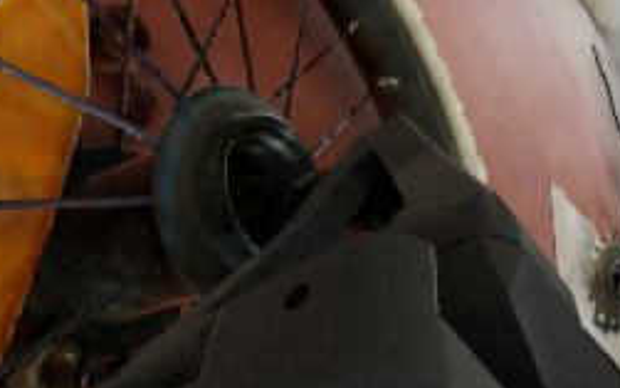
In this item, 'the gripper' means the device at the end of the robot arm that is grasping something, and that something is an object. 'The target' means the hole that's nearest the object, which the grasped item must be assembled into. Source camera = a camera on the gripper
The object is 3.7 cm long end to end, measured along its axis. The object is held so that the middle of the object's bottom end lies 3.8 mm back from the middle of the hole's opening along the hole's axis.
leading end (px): (313, 223)
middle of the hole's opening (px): (278, 185)
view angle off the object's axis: 45.0°
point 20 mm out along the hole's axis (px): (343, 161)
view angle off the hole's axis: 52.4°
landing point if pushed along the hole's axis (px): (301, 227)
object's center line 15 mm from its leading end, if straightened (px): (362, 207)
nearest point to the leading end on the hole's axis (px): (289, 181)
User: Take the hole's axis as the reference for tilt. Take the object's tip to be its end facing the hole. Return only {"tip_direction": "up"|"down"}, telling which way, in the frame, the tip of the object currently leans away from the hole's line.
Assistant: {"tip_direction": "up"}
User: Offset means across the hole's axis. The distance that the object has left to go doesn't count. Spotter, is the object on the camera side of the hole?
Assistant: No
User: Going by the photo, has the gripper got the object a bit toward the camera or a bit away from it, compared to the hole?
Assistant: A bit away from the camera, 4 mm.
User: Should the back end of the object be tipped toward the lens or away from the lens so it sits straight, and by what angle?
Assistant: Away from the lens, 9.4°
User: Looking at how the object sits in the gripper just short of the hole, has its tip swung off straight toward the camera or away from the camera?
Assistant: Its tip has swung 9.4° away from the camera.
